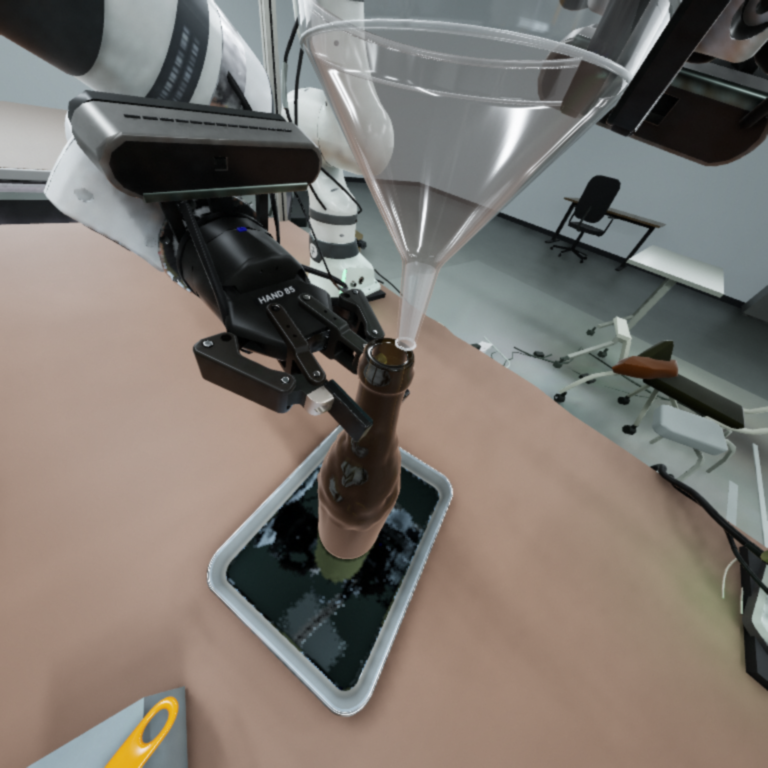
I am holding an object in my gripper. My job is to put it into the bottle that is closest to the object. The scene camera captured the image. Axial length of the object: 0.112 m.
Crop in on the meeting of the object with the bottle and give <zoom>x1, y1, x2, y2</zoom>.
<zoom>350, 260, 460, 370</zoom>
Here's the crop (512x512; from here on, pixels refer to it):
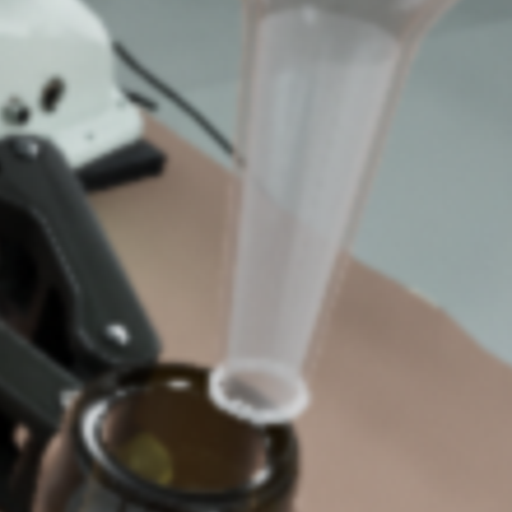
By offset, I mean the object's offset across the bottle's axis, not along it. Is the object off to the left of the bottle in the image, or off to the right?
It's off to the right.
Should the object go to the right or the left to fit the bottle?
It should go to the left.
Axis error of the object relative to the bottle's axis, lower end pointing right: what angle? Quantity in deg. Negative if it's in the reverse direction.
4
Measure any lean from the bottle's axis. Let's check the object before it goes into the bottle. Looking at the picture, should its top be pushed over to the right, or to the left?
Right
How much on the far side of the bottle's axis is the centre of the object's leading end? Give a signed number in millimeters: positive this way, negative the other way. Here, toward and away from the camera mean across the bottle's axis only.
8
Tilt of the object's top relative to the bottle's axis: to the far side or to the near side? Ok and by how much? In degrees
Far side, 1°
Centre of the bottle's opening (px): [186, 432]
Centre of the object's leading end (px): [257, 395]
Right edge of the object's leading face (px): [307, 405]
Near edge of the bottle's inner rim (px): [170, 484]
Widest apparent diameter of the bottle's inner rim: 169 px
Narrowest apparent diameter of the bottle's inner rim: 103 px
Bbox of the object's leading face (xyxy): [207, 366, 307, 426]
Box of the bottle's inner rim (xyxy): [102, 380, 268, 488]
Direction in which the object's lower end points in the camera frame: [-0.11, 0.72, 0.68]
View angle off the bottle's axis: 53°
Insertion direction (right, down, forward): [-0.17, 0.70, 0.70]
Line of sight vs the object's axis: 56°
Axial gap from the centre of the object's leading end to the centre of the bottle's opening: 2 mm
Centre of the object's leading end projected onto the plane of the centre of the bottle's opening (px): [252, 410]
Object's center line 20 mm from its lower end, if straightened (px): [298, 250]
